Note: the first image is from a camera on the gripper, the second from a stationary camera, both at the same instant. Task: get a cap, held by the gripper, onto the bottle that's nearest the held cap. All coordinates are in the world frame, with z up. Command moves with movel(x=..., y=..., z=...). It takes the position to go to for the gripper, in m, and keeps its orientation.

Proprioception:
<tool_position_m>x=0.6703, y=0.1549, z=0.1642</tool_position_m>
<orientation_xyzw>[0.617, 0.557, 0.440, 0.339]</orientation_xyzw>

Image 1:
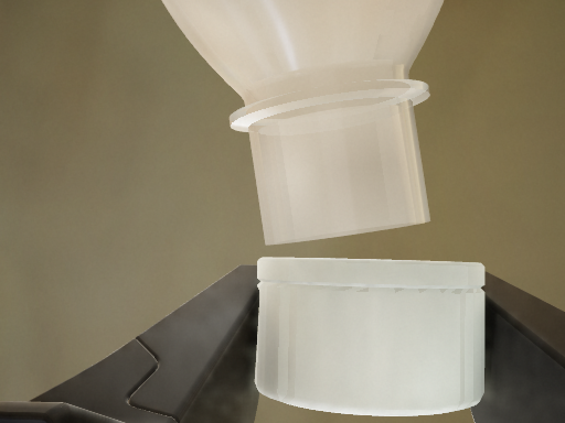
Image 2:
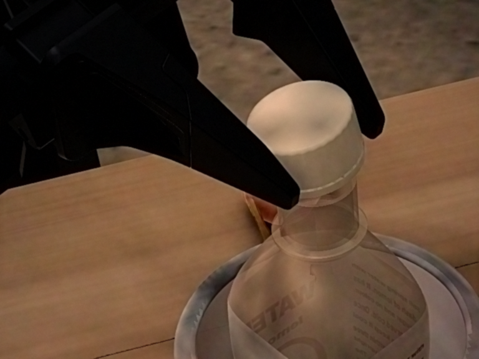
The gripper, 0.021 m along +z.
movel(x=0.6703, y=0.1549, z=0.1852)
